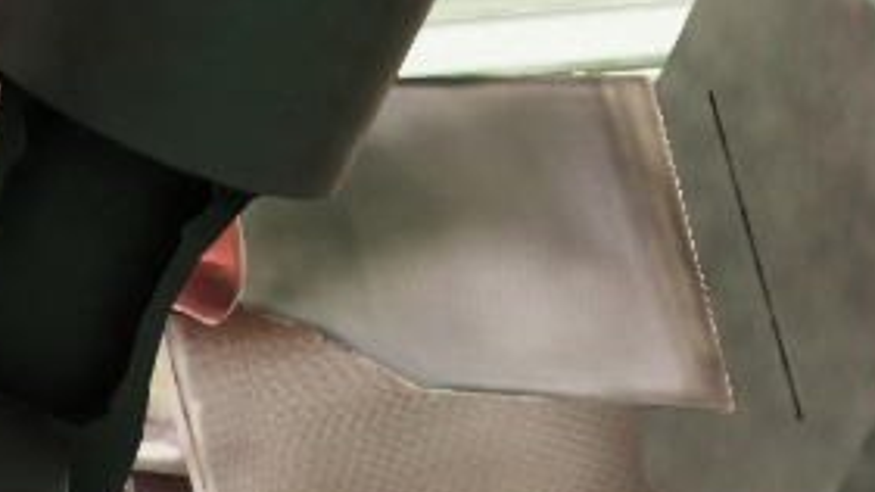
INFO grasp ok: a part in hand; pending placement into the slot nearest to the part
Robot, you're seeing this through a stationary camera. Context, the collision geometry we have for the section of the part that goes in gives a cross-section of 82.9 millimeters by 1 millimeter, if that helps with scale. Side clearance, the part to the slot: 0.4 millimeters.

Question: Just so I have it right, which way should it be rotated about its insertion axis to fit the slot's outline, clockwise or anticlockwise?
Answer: Anticlockwise
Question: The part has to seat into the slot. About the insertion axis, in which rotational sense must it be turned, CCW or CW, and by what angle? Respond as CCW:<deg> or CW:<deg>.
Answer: CCW:2
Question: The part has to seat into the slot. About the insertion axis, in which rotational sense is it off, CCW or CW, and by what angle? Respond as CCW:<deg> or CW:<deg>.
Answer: CW:2
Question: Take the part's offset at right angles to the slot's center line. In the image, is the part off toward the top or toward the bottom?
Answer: Top
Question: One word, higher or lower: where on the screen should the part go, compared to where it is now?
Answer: lower
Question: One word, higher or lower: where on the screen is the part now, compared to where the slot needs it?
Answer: higher
